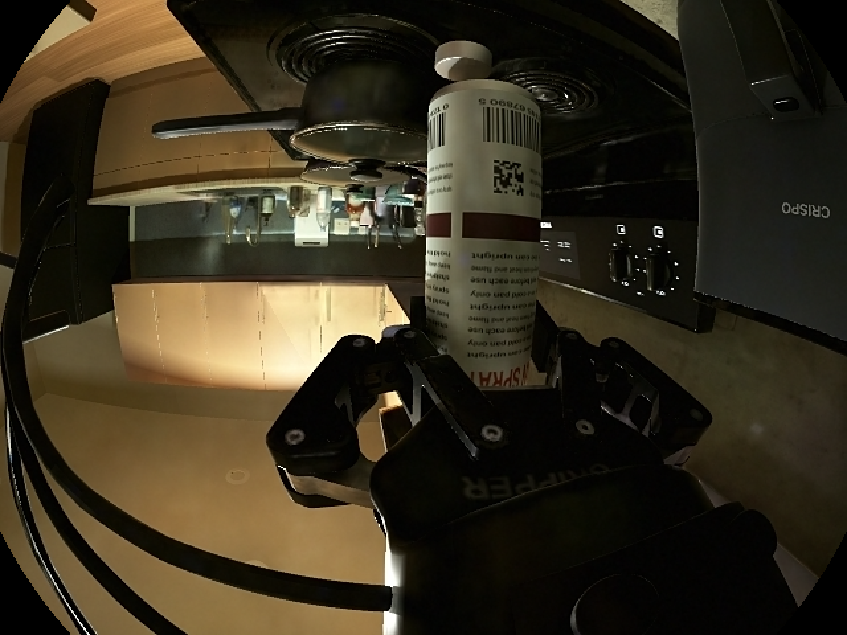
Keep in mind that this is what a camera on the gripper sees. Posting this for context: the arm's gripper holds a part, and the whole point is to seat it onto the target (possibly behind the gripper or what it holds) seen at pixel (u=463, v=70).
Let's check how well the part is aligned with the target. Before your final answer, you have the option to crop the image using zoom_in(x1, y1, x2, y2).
zoom_in(330, 10, 610, 290)
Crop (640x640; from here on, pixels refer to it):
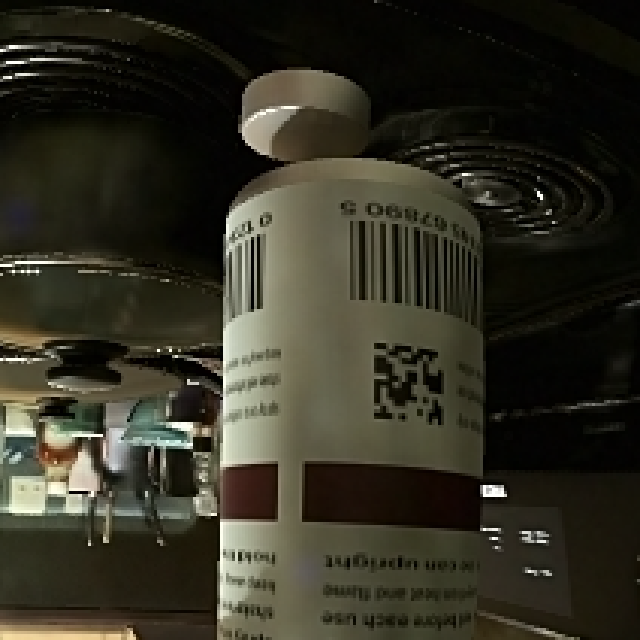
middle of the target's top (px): (304, 138)
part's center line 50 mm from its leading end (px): (353, 432)
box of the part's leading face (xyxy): [233, 154, 472, 248]
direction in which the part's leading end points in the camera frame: [0.02, -0.97, -0.24]
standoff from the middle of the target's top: 0.0112 m
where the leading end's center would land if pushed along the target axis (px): (354, 163)

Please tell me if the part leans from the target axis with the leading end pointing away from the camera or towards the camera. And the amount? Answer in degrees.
away, 0.1°

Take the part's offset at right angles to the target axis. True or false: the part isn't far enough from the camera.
False

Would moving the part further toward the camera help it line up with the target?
Yes

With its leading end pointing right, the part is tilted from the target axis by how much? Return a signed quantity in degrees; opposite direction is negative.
-2.8

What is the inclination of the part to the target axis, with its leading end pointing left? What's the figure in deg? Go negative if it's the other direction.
+2.8
